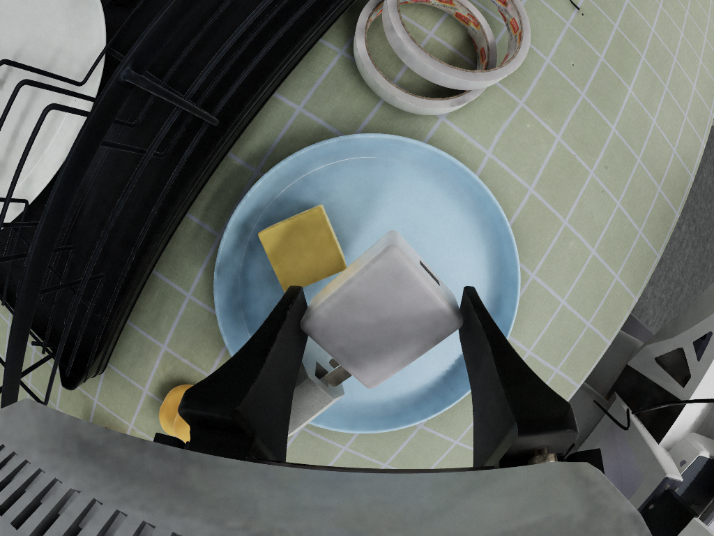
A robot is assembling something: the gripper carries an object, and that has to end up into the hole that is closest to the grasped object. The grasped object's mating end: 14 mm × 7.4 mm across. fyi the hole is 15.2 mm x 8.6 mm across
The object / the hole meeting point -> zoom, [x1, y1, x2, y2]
[300, 290, 450, 440]
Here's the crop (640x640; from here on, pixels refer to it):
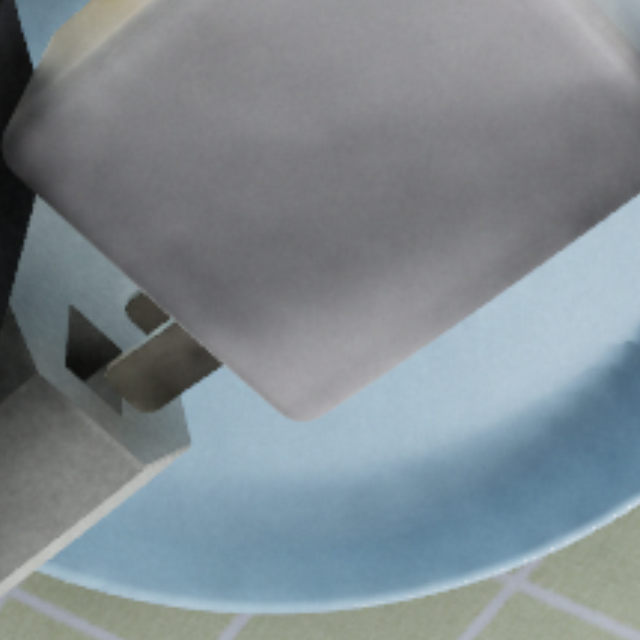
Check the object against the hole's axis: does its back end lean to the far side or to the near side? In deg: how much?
near side, 13°
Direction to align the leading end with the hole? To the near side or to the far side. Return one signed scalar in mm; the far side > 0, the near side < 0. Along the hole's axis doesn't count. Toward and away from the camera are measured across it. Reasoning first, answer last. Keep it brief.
Leading end at [132, 359], hole at [94, 357]
Gap along the axis ≈ 2.6 mm
Pushed straight in, it lands at [115, 373]
Its miss has a component of 5.6 px to the far side
Scale that way ≈ 3.08 px/mm
Offset = 5.6 / 3.08 = 1.8 mm
So: -1.8
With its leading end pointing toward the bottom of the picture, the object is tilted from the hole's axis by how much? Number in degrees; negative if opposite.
-4
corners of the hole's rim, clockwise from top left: [69, 302], [122, 350], [121, 416], [65, 366]
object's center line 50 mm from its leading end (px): [482, 99]
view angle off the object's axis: 58°
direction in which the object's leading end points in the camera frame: [-0.72, 0.62, 0.31]
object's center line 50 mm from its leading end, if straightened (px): [474, 62]
